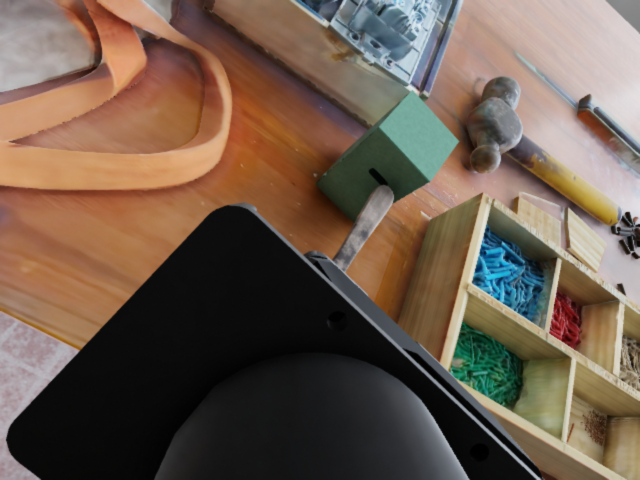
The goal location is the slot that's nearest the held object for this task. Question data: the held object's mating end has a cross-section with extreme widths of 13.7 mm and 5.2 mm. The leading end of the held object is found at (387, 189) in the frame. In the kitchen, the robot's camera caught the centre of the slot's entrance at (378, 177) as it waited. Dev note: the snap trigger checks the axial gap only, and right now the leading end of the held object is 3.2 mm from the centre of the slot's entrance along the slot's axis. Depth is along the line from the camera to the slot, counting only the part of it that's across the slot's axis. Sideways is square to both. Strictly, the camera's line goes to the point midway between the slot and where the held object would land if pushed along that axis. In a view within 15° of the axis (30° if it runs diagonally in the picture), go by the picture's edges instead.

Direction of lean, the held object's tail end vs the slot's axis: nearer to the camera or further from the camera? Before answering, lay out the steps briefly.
If it were straight, the held object would be seen about 49° from end-on
It's seen about 36° from end-on
Its tail end leans 49 - 36 = 13° nearer to the camera, so its leading end points further from the camera
Answer: nearer
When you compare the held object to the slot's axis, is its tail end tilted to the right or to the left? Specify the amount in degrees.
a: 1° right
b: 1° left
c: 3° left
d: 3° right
d
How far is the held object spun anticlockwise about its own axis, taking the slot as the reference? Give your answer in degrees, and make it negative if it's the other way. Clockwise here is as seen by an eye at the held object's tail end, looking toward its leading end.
1
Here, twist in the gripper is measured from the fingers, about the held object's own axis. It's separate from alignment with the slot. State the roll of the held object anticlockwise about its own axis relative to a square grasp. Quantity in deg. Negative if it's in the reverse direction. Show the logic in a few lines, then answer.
Across its leading end, its midline runs from (383, 184) to (392, 194)
Square in the fingers, that would run from (383, 184) to (392, 194)
So it's rolled about 0°
Answer: 0
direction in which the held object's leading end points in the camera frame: [0.43, -0.59, 0.69]
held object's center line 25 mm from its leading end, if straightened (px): (367, 215)
